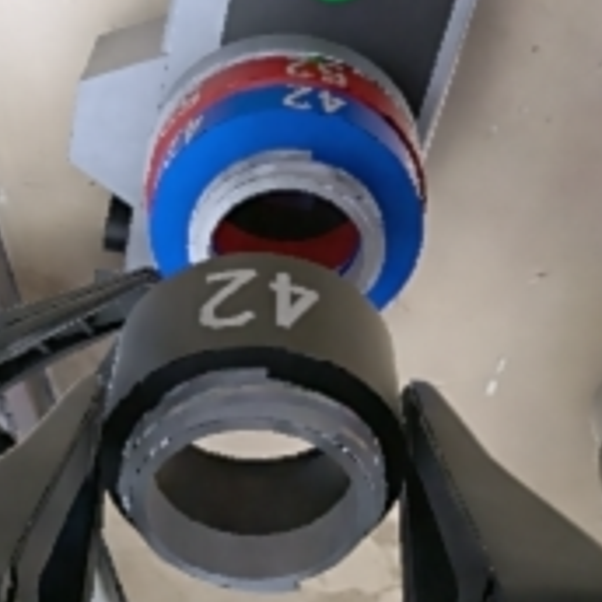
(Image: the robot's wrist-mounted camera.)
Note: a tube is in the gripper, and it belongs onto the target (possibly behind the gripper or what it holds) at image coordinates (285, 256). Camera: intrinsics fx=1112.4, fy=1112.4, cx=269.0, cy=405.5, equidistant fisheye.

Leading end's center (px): (255, 369)
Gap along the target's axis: 41.9 mm
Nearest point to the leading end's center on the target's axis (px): (283, 383)
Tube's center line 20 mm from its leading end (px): (253, 444)
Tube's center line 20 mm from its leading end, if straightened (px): (251, 445)
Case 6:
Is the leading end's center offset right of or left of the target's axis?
Left
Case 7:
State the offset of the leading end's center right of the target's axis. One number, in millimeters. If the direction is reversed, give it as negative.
-5.1
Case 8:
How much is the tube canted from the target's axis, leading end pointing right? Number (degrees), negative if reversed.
-1
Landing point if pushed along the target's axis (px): (262, 243)
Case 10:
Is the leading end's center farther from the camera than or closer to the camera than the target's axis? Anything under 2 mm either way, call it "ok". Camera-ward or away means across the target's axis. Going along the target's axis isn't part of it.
Closer
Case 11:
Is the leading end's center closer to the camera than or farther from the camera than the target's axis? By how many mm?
3.2 mm closer
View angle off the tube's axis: 38 deg
